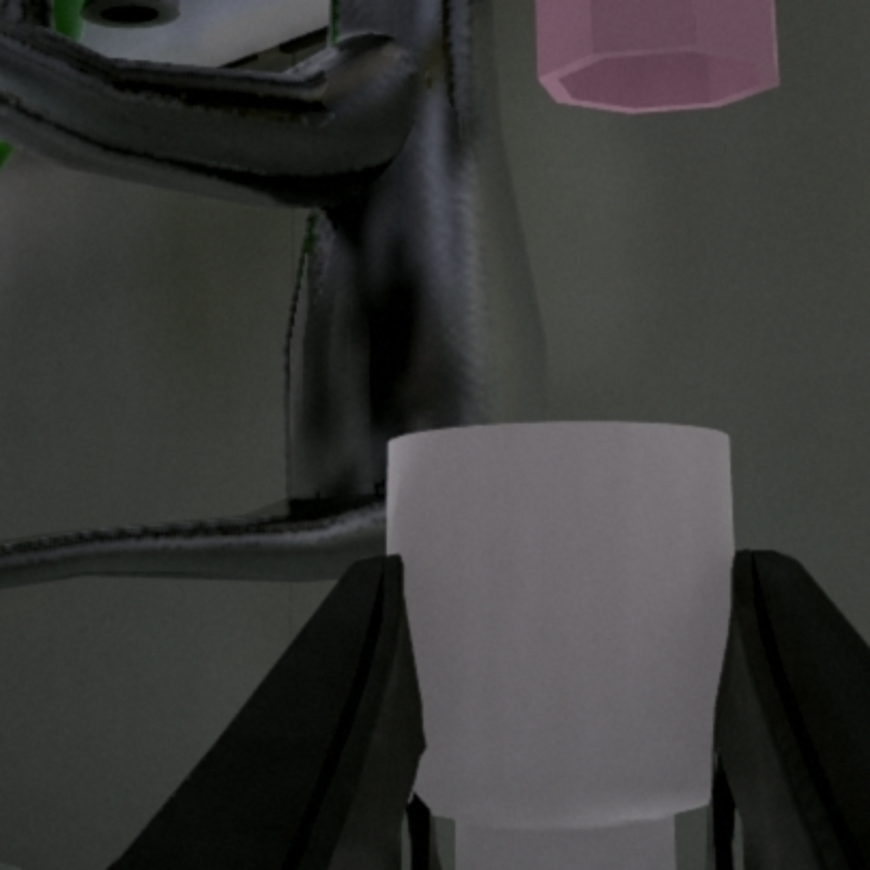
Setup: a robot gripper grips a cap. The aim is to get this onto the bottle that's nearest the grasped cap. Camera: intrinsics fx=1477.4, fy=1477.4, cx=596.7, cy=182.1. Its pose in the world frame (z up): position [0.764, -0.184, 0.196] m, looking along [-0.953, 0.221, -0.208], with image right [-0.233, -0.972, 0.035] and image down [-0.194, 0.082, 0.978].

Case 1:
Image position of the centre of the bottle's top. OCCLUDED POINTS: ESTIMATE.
[661, 82]
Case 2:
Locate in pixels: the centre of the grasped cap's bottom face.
[559, 442]
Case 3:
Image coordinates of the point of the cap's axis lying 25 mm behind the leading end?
[565, 830]
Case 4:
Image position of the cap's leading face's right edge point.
[728, 438]
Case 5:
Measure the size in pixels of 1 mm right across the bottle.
13.4
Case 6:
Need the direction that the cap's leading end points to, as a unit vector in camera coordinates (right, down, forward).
[-0.02, -0.96, 0.28]
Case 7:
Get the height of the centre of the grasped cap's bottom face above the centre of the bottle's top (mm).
26.3 mm
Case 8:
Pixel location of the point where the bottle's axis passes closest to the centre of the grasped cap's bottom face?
[677, 439]
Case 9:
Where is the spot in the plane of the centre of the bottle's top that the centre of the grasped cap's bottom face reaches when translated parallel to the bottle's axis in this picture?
[548, 78]
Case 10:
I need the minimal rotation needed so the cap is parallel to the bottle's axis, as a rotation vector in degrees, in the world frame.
[0, -4, 0]
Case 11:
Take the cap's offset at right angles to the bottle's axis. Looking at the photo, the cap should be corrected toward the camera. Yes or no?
No
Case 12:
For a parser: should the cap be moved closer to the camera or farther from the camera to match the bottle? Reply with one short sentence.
It should be moved farther from the camera.
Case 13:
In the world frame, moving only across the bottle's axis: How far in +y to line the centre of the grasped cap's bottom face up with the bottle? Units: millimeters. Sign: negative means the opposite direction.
-7.7
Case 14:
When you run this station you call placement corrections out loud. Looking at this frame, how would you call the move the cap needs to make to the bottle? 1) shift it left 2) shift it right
2
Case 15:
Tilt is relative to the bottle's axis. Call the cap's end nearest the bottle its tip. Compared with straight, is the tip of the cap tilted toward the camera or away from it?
The tip is tilted 4° away from the camera.
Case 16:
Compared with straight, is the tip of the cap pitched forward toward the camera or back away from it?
The tip is pitched back away from the camera.
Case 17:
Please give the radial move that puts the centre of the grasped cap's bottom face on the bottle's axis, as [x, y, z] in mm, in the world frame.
[-3.8, -7.7, 0.0]
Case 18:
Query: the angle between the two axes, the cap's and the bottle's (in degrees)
4°
